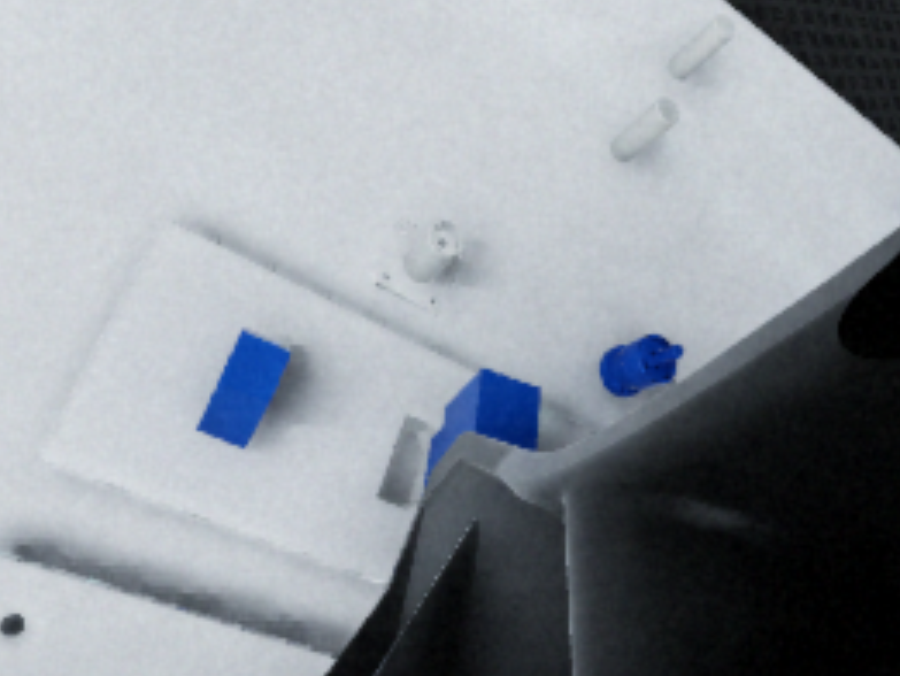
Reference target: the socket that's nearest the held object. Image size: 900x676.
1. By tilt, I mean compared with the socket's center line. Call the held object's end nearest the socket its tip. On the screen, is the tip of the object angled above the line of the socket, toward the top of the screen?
No
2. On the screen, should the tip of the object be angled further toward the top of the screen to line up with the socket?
Yes
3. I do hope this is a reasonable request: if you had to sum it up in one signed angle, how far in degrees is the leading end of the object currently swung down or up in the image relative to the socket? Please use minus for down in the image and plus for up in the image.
-13°
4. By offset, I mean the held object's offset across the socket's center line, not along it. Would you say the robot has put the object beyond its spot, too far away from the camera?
Yes
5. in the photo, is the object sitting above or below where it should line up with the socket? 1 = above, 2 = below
2
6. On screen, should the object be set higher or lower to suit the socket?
higher
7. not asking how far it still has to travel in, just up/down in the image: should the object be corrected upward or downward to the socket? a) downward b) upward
b
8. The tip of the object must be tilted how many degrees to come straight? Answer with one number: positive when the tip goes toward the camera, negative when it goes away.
-4°
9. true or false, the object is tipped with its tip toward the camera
true
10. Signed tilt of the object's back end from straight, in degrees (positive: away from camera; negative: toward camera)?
+4°
